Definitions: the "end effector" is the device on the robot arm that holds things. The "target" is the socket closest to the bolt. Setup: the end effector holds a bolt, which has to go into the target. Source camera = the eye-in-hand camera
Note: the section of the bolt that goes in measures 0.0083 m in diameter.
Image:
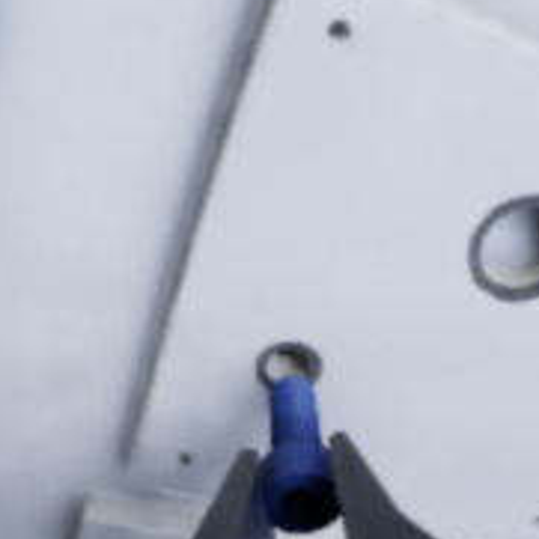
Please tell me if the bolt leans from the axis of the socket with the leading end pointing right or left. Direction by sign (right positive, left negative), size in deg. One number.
1

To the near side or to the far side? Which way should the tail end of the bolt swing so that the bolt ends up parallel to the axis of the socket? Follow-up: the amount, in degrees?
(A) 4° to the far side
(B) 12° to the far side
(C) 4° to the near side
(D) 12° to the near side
A

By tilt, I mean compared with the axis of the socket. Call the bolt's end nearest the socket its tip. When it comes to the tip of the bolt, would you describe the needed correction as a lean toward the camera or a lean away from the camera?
Toward
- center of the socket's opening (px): [289, 368]
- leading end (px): [292, 394]
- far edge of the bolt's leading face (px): [294, 412]
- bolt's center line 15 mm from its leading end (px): [296, 448]
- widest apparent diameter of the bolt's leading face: 46 px
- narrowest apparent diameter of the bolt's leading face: 37 px
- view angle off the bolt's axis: 36°
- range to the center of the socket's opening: 13.4 cm
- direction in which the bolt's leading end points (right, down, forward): [-0.09, -0.60, 0.80]
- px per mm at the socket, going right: 5.3
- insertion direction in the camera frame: [-0.10, -0.65, 0.75]
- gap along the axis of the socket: 8.1 mm
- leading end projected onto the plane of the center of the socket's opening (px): [289, 367]
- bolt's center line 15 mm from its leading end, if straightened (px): [298, 453]
